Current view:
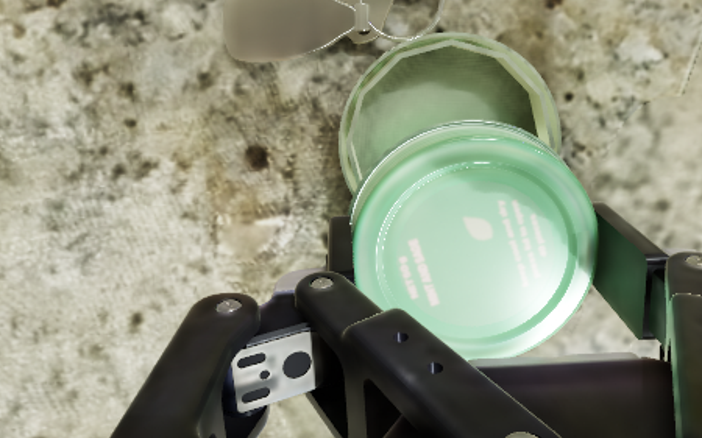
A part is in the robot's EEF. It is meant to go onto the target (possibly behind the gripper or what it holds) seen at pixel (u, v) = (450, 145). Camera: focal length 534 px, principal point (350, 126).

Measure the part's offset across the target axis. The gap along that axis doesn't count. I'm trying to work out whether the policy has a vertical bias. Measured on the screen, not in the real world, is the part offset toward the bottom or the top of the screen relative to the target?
Bottom
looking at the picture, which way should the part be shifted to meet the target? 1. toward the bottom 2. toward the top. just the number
2
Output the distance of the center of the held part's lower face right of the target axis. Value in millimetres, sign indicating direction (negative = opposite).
4.5
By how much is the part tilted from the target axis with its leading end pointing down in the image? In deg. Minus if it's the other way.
-5
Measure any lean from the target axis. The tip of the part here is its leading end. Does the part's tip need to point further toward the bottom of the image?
Yes
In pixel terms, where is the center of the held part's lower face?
(464, 235)
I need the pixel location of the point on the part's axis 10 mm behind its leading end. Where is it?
(472, 250)
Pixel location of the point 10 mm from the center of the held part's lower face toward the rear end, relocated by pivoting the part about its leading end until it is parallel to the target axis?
(471, 247)
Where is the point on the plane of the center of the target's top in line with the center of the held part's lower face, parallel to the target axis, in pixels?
(462, 230)
